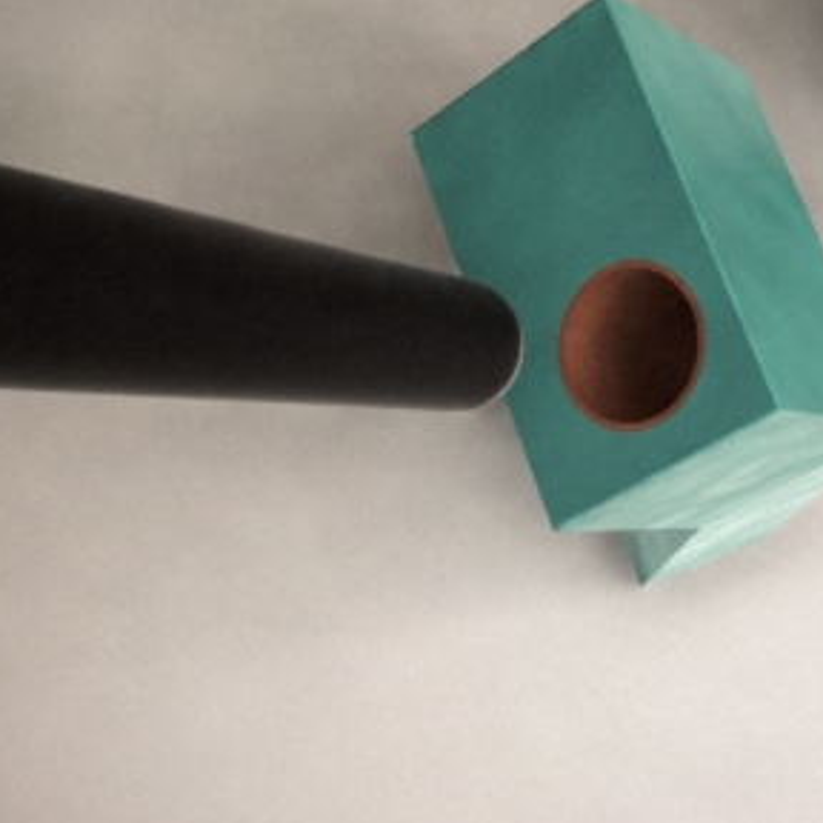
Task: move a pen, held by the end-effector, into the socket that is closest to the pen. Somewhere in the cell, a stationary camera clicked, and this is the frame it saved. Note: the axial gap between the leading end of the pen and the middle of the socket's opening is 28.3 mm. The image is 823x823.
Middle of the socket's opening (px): (629, 345)
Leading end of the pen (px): (483, 348)
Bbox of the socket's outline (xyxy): [564, 267, 698, 423]
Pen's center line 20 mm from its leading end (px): (311, 324)
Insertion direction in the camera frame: [0.51, 0.08, 0.86]
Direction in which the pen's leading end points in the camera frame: [0.50, 0.07, 0.86]
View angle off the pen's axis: 37°
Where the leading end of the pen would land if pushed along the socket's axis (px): (656, 375)
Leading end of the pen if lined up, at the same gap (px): (453, 313)
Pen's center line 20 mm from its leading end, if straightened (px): (309, 322)

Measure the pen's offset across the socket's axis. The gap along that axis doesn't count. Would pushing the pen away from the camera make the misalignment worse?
No

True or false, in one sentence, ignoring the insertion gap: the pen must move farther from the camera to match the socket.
True, it must move farther from the camera.

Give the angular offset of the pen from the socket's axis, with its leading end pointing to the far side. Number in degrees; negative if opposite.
+1

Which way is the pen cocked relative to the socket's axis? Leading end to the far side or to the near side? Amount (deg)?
1° to the far side

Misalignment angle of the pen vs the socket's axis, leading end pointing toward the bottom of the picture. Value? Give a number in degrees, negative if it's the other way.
0
